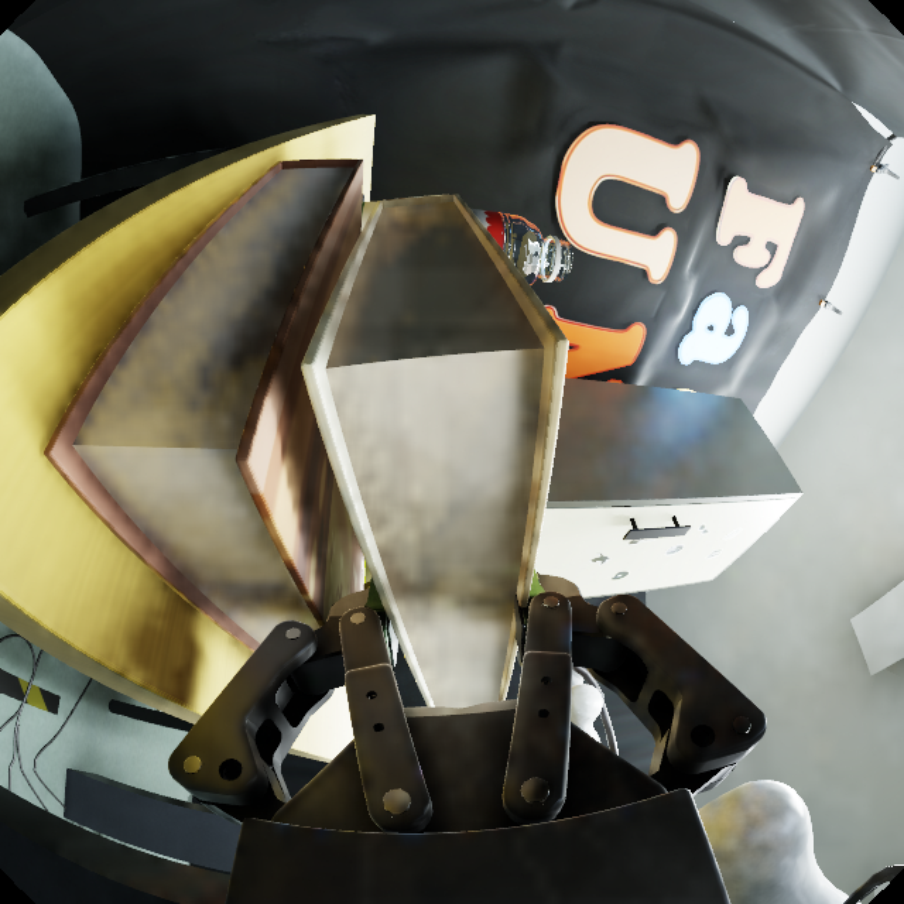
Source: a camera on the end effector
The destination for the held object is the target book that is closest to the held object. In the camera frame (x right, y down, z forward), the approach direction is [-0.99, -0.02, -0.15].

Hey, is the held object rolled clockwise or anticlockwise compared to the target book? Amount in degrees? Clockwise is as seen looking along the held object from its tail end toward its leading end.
9.9° clockwise
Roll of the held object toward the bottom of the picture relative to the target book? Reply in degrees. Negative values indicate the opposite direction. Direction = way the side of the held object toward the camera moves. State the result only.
-9.9
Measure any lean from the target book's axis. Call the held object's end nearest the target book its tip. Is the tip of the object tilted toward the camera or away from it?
away
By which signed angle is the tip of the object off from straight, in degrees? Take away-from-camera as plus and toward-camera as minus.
+7.4°
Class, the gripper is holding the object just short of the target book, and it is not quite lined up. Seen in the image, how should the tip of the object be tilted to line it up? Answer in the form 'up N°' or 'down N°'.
up 6.2°
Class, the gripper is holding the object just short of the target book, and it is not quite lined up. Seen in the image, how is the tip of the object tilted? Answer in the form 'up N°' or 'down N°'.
down 6.2°
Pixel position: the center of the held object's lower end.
x=402, y=493
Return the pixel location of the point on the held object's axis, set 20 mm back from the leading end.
x=444, y=489
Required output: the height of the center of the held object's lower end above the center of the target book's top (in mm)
26
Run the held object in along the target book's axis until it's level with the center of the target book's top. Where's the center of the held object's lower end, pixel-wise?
x=348, y=492
